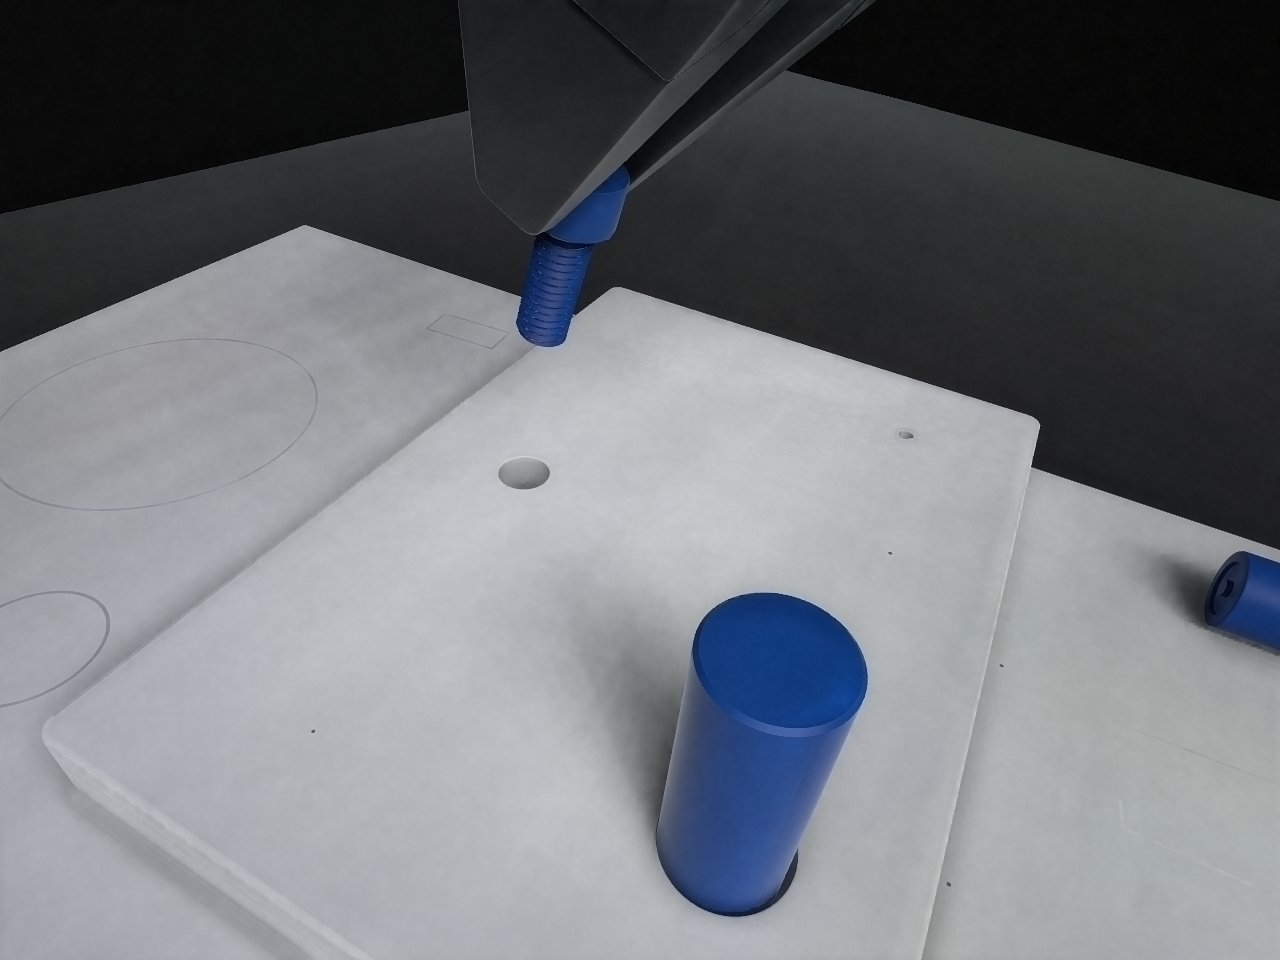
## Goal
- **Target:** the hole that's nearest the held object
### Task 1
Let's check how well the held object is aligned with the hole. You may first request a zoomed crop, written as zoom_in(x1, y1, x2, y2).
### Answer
zoom_in(250, 160, 760, 670)
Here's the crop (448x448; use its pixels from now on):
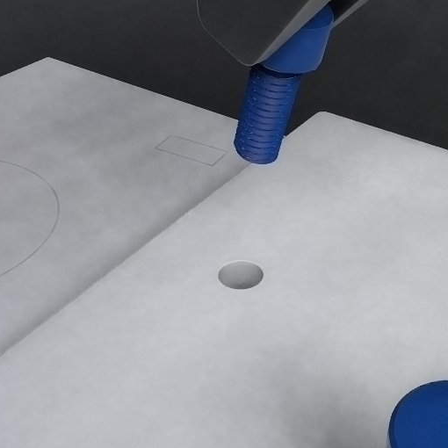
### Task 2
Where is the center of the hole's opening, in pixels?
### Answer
x=240, y=274
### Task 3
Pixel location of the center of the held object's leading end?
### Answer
x=255, y=149
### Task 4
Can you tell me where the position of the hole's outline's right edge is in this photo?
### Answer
x=262, y=274
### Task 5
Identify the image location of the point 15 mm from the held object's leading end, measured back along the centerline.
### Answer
x=273, y=78
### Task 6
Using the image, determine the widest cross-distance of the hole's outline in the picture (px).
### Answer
44
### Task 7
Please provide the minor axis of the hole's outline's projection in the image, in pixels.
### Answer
28
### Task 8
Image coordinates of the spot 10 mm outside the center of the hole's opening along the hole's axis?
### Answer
x=239, y=235
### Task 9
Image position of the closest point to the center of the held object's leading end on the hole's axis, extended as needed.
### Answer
x=237, y=147
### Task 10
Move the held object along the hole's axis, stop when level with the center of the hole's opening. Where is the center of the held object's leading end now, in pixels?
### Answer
x=256, y=275
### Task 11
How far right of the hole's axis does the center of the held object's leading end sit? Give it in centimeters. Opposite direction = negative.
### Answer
0.3
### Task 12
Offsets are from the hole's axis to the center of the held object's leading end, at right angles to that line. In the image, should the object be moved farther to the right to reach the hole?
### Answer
No
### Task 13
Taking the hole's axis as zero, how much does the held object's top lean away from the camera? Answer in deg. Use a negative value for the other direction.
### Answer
-10
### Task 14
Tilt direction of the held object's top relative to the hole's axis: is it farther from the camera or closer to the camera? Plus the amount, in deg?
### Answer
10 deg closer
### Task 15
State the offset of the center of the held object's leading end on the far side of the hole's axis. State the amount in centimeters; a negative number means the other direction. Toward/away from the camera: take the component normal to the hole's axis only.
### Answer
-0.1
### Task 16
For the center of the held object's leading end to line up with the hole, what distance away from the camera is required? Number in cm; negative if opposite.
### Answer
0.1
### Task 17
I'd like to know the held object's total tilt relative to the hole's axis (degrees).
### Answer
14
